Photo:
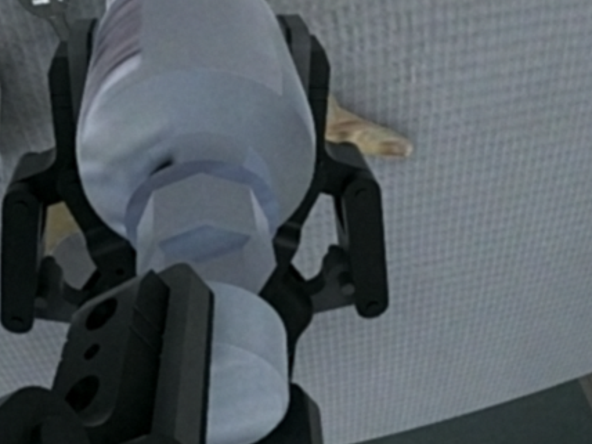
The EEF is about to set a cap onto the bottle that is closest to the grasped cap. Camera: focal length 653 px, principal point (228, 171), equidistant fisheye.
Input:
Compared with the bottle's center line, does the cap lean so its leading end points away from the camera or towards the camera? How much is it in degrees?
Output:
Away, 8°

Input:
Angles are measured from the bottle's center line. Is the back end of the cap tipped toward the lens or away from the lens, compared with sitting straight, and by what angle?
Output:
Toward the lens, 8°

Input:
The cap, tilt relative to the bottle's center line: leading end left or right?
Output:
Right

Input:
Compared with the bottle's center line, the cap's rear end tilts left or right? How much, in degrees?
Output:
Left, 7°

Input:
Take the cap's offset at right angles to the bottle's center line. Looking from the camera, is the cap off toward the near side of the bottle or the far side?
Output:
Far side

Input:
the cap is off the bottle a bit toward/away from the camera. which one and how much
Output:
away, 14.0 mm

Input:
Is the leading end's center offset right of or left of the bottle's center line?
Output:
Left

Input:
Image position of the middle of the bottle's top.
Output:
(206, 271)

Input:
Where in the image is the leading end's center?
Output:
(205, 340)

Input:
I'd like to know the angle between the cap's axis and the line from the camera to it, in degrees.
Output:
46°

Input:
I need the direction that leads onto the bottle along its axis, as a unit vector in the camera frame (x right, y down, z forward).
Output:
[-0.09, -0.62, 0.78]

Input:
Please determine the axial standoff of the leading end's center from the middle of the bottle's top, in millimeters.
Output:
5.7 mm

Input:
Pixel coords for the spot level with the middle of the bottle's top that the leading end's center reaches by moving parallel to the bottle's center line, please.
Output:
(204, 318)
